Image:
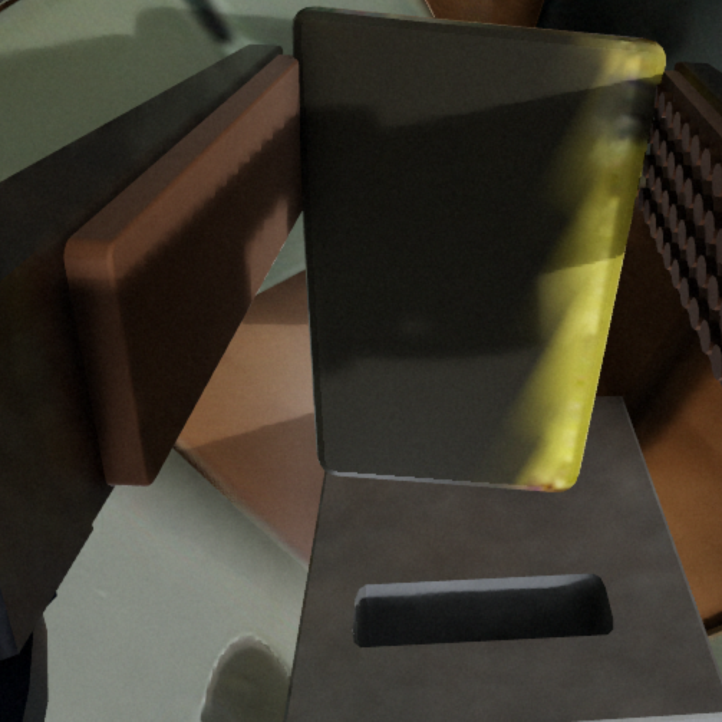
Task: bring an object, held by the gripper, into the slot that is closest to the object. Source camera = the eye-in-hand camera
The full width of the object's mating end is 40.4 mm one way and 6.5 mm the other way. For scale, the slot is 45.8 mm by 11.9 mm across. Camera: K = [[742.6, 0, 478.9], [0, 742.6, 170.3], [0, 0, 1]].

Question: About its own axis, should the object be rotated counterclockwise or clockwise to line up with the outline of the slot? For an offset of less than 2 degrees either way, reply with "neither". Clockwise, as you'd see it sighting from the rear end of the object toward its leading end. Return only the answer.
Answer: Counterclockwise

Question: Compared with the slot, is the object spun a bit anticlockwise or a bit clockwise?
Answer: clockwise

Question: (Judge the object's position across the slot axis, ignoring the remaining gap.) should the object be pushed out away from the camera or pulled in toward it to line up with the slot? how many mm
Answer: pushed out away from the camera, 8 mm

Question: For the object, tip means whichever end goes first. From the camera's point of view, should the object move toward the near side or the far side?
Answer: Toward the far side.

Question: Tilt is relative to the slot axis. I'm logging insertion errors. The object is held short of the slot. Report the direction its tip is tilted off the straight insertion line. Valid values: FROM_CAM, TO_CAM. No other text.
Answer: TO_CAM

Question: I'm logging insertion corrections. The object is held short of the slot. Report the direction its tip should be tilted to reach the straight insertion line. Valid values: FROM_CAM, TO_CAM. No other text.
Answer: FROM_CAM

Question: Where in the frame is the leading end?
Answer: (447, 476)

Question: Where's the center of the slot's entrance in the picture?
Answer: (482, 609)

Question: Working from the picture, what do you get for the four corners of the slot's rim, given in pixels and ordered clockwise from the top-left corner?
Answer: (356, 585), (602, 573), (617, 634), (350, 649)

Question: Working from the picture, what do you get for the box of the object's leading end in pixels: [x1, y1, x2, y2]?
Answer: [319, 454, 574, 498]

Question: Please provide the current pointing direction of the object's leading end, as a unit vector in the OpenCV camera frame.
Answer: [-0.08, 0.97, 0.23]

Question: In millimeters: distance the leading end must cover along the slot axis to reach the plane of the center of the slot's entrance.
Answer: 39 mm

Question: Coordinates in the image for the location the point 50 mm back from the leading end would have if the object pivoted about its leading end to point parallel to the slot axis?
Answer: (445, 165)

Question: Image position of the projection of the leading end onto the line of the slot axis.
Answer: (485, 438)

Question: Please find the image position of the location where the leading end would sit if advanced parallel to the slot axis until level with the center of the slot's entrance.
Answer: (449, 651)
